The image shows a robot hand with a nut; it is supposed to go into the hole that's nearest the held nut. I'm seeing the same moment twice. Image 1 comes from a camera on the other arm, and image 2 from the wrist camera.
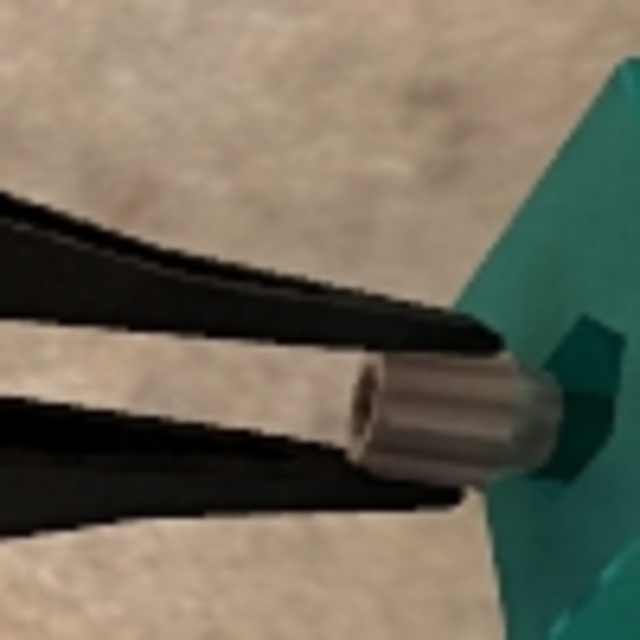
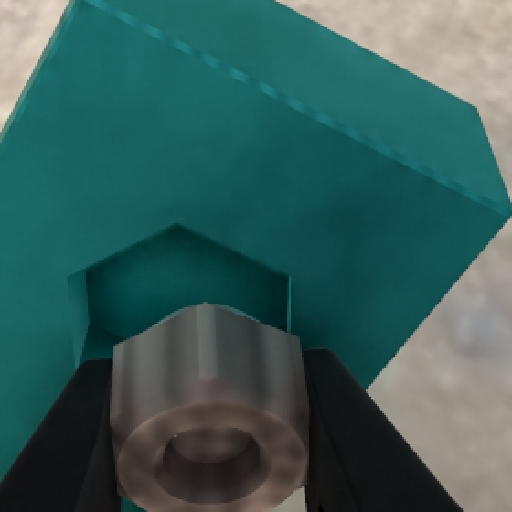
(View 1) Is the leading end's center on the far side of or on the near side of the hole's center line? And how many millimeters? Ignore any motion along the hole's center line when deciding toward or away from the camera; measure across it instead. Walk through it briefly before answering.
View 1: leading end at (544, 423), hole at (567, 408)
View 2: leading end at (206, 347), hole at (180, 328)
Let g be the gap along the axis, d the offset away from view 1's camera, and s the offset downward in view 1
s ≈ 2.5 mm
In view 1 it looks 1.4 mm out along the axis: 0.96 g + 0.27 d = 1.4
In view 2 it looks 1.7 mm out along the axis: 0.66 g + 0.72 d - 0.24 s = 1.7
Solving: g = 0.8 mm, d = 2.5 mm
So: far side, 2.5 mm
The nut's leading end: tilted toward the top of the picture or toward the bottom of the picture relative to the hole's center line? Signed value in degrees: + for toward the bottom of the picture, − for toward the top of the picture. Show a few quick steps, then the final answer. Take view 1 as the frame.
Leading end at (544, 423)
10 mm back along its center line: (425, 409)
If it were straight, that would be at (429, 404)
The difference has a component of 5.2 px toward the bottom of the picture
At about 7.0 px/mm, that's 5.2 / 7.0 = 0.7 mm
Its back end leans asin(0.7 / 10) = 4° that way, so its leading end points toward the top of the picture
So: -4
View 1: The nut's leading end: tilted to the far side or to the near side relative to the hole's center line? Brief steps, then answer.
If it were straight, the nut would be seen about 74° from end-on
It's seen about 80° from end-on
Its back end leans 80 - 74 = 6° to the far side, so its leading end points to the near side
So: near side
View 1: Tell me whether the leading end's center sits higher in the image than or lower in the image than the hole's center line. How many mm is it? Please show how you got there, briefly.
Leading end at (544, 423), hole at (567, 408)
Gap along the axis ≈ 0.8 mm
Pushed straight in, it lands at (553, 424)
Its miss has a component of 18.5 px toward the bottom of the picture
Scale that way ≈ 7.33 px/mm
Offset = 18.5 / 7.33 = 2.5 mm
So: lower, 2.5 mm
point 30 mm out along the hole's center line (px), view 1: (236, 356)
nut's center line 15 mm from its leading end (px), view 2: (211, 461)
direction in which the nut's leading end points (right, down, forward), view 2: [-0.04, -0.52, 0.86]
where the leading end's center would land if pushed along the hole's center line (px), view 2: (207, 342)
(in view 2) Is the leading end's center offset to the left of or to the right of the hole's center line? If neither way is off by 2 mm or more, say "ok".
right
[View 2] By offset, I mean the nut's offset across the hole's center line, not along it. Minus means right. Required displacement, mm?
3.1 mm
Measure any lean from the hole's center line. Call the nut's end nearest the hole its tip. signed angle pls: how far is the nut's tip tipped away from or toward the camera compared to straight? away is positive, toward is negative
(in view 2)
-4°
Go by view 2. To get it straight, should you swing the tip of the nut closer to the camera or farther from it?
farther
